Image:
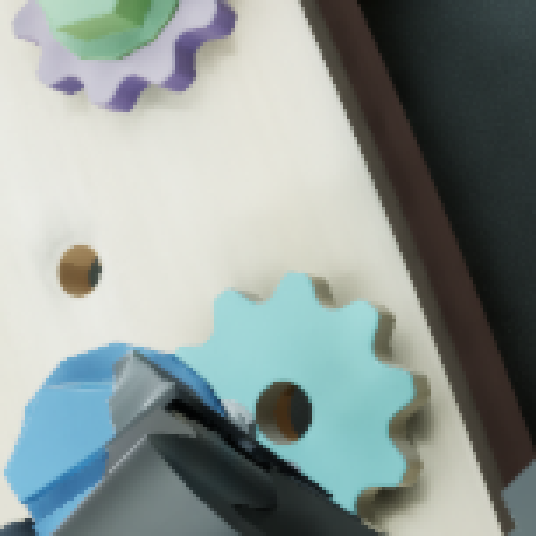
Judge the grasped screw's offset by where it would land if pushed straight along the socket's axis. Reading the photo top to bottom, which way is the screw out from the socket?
Toward the bottom

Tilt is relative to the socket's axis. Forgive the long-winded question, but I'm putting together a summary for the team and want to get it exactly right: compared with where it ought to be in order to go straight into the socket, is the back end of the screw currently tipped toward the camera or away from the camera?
Toward

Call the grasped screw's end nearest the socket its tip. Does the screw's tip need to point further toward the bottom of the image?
Yes

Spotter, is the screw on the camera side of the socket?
No
